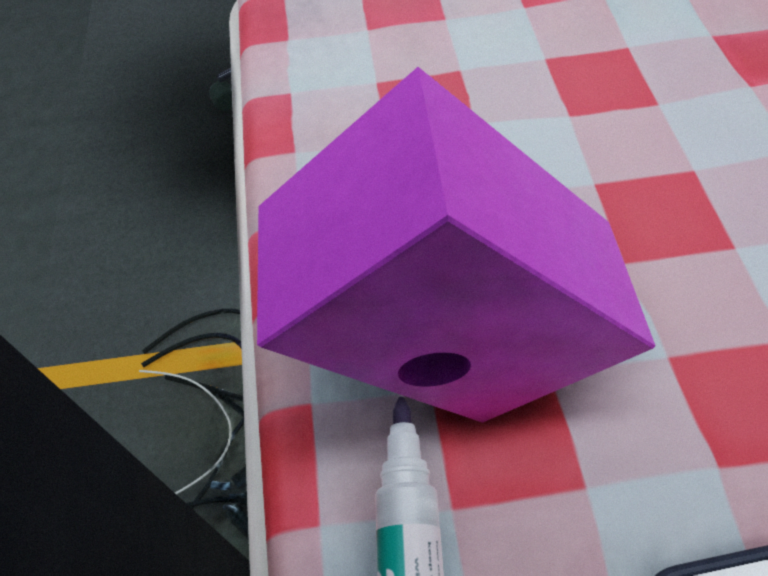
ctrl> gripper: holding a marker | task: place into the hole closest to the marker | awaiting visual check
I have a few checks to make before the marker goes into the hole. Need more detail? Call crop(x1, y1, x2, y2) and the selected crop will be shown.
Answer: crop(210, 246, 540, 576)
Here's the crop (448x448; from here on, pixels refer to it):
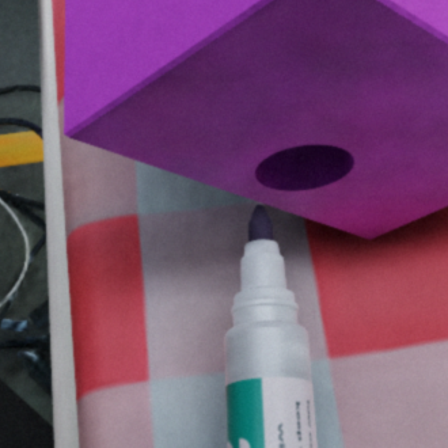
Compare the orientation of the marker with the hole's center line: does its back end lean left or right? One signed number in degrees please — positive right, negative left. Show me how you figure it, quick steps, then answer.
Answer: Leading end at [259, 205]
30 mm back along its center line: [267, 352]
If it were straight, that would be at [277, 350]
The difference has a component of 10.9 px left
At about 5.25 px/mm, that's 10.9 / 5.25 = 2.1 mm
Its back end leans asin(2.1 / 30) = 4° that way, so its leading end points right
Answer: -4
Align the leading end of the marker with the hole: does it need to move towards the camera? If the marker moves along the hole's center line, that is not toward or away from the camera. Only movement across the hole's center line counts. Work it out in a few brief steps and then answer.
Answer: Leading end at [259, 205], hole at [304, 168]
Gap along the axis ≈ 3.1 mm
Pushed straight in, it lands at [257, 191]
Its miss has a component of 16.3 px away from the camera
Scale that way ≈ 2.11 px/mm
Offset = 16.3 / 2.11 = 7.7 mm
Answer: Yes
